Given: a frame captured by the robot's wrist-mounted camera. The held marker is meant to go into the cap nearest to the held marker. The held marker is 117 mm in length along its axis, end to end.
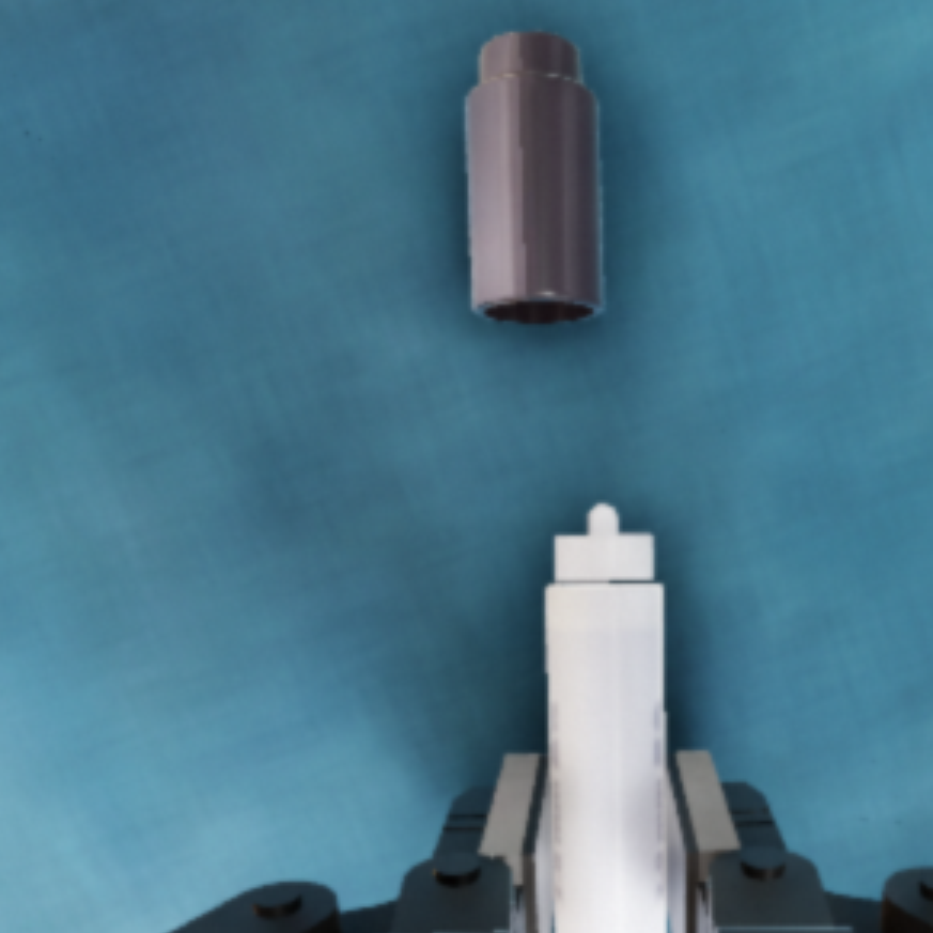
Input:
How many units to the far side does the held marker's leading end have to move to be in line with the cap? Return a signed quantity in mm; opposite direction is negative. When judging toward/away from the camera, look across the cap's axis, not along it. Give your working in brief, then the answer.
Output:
Leading end at [602, 504], cap at [538, 312]
Gap along the axis ≈ 25.9 mm
Pushed straight in, it lands at [598, 308]
Its miss has a component of 2.9 px to the near side
Scale that way ≈ 1.48 px/mm
Offset = 2.9 / 1.48 = 2.0 mm
So: 2.0
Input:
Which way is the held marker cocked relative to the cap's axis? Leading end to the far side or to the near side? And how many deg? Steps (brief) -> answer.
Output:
If it were straight, the held marker would be seen about 89° from end-on
It's seen about 86° from end-on
Its rear end leans 89 - 86 = 3° to the near side, so its leading end points to the far side
So: far side, 3 deg
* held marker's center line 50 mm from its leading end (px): [609, 847]
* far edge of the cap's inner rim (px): [540, 322]
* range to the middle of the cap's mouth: 15.7 cm
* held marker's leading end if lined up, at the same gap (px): [545, 505]
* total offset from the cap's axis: 8.4 mm
